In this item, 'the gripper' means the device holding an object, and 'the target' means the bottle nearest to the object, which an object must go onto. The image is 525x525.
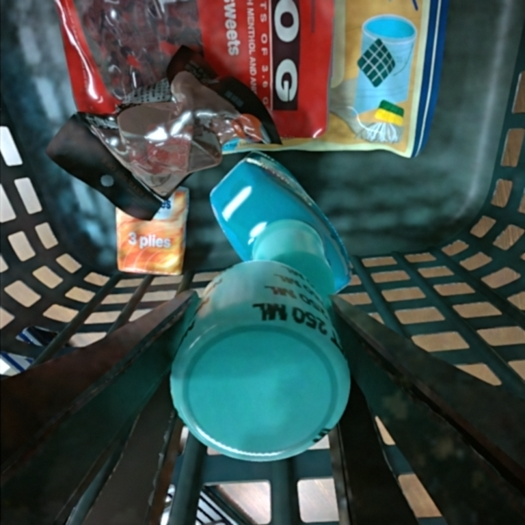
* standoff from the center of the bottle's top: 11 mm
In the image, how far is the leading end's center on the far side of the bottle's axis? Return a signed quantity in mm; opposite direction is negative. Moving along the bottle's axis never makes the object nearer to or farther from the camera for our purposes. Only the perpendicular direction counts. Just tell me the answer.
2
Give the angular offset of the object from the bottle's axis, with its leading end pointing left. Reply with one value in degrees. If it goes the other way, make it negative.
1
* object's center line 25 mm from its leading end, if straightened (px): (259, 399)
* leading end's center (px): (261, 319)
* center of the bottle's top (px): (295, 290)
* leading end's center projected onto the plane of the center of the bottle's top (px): (261, 298)
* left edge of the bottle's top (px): (254, 293)
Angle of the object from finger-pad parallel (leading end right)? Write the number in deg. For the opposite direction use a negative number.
1
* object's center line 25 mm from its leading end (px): (260, 382)
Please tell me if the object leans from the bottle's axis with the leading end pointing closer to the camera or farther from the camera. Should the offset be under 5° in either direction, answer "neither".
farther
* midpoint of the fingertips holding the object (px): (261, 317)
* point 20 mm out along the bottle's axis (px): (303, 333)
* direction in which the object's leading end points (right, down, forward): [0.00, -0.25, 0.97]
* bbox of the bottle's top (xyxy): [255, 253, 335, 323]
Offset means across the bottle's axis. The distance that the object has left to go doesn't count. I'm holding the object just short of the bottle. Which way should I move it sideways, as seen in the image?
Right.
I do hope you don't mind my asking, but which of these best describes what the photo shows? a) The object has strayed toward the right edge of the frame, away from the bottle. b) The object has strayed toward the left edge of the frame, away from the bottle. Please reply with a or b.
b
